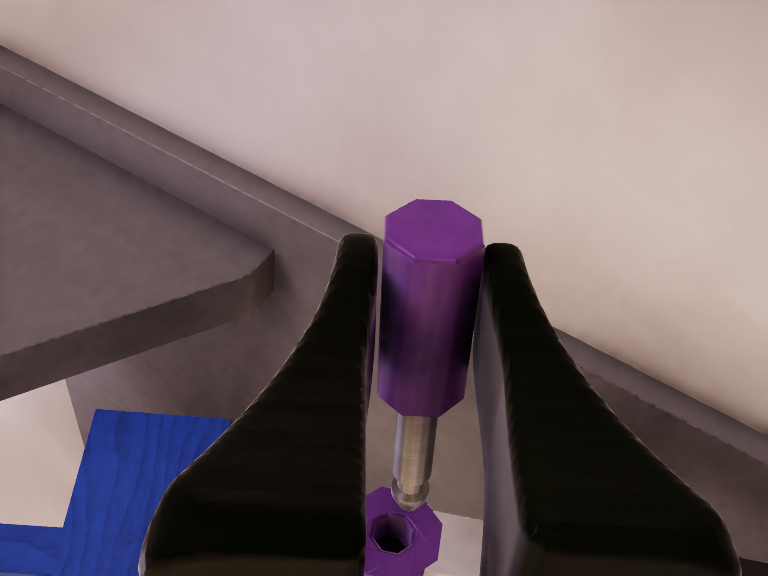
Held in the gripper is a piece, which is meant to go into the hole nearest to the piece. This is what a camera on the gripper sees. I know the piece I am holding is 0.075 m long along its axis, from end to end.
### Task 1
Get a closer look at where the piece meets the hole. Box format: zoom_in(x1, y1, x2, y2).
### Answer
zoom_in(320, 396, 500, 576)
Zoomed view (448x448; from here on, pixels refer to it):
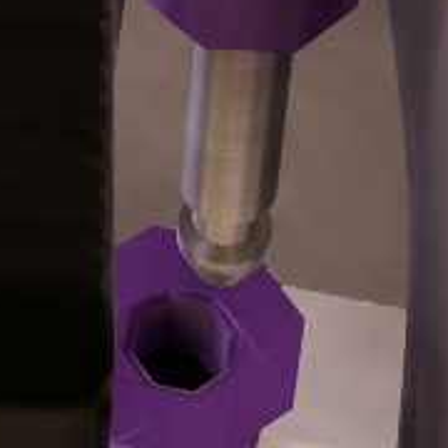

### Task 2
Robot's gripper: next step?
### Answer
Swing the piece's tail end 4 degrees to the right and 5 degrees toward the viewer, pivoting on its leading end. Move the piece 2.0 mm to the left. Then guide it straight in.

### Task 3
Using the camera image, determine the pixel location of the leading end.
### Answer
(221, 268)

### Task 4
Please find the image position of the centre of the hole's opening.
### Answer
(182, 341)

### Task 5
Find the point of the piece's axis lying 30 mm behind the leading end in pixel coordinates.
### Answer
(242, 41)

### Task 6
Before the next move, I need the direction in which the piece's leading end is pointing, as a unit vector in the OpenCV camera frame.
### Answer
[-0.04, 0.74, 0.67]

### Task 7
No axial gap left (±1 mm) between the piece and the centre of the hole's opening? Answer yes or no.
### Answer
no

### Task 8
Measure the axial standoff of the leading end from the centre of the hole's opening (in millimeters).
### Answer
14.0 mm

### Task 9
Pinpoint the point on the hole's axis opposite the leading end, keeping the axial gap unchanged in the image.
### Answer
(198, 263)

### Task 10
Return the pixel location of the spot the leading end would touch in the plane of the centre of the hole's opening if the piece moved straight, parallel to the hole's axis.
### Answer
(204, 345)
